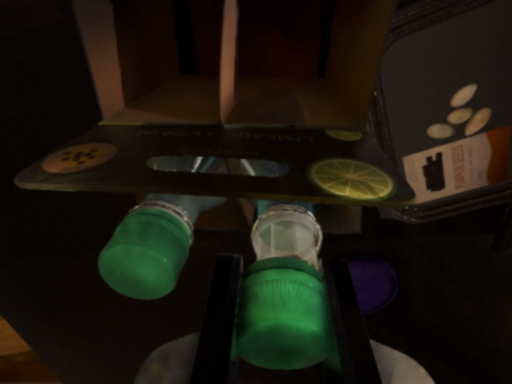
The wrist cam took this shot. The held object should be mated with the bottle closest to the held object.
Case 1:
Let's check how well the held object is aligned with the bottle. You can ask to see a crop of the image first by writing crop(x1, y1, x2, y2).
crop(180, 180, 360, 360)
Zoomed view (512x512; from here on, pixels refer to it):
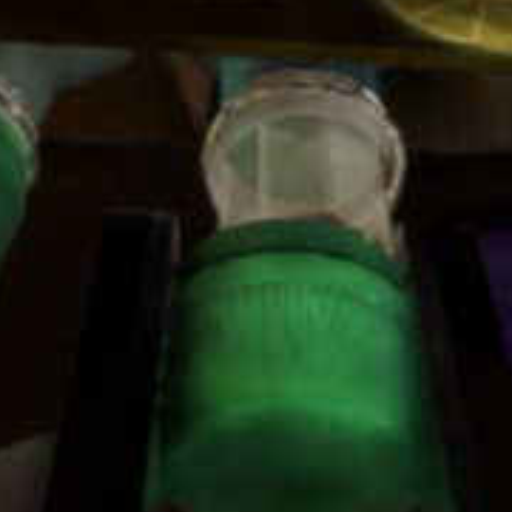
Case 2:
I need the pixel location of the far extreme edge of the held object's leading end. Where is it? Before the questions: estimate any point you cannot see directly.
[289, 362]
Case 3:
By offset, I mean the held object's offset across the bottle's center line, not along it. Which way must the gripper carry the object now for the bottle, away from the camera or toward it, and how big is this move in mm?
Away from the camera, 1.8 mm.
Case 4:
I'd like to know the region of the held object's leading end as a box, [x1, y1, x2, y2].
[168, 217, 405, 362]
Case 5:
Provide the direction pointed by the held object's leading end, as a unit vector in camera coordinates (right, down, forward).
[0.04, -0.60, 0.80]
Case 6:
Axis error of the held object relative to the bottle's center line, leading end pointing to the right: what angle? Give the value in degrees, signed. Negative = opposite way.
0
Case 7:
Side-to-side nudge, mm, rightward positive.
2.5 mm
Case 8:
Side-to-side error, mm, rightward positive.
-2.5 mm
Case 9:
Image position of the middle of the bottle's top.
[308, 270]
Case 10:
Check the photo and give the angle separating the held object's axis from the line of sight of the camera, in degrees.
54°
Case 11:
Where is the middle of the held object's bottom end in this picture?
[286, 295]
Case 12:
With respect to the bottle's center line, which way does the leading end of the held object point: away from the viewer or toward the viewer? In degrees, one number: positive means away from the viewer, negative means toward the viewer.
-5
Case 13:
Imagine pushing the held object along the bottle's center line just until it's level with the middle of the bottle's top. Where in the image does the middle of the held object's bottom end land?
[285, 260]
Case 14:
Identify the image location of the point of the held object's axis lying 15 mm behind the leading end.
[289, 437]
